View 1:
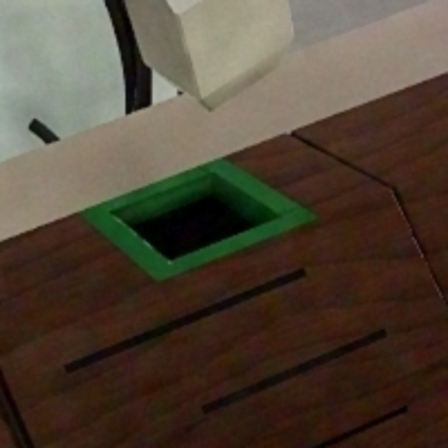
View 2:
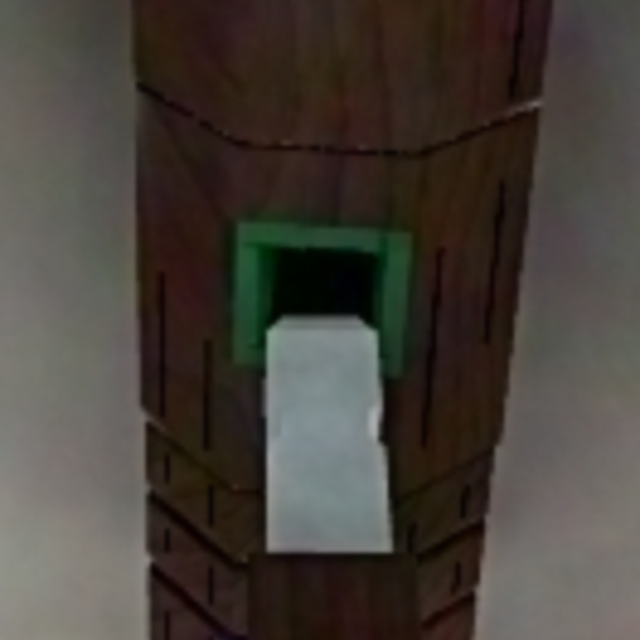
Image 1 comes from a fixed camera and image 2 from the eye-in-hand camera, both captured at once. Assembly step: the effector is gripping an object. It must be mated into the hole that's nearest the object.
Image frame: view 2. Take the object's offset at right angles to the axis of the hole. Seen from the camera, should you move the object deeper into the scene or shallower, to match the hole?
Deeper

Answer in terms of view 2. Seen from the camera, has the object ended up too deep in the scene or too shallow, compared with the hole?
Too shallow

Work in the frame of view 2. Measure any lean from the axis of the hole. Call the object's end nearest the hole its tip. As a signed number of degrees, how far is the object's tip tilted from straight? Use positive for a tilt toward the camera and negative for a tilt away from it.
+14.4°

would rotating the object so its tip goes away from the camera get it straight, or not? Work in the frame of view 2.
yes

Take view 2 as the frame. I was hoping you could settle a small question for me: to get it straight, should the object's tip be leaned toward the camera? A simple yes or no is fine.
No

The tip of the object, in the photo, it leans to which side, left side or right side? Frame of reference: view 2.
left

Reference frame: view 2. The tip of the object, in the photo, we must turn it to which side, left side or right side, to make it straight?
right
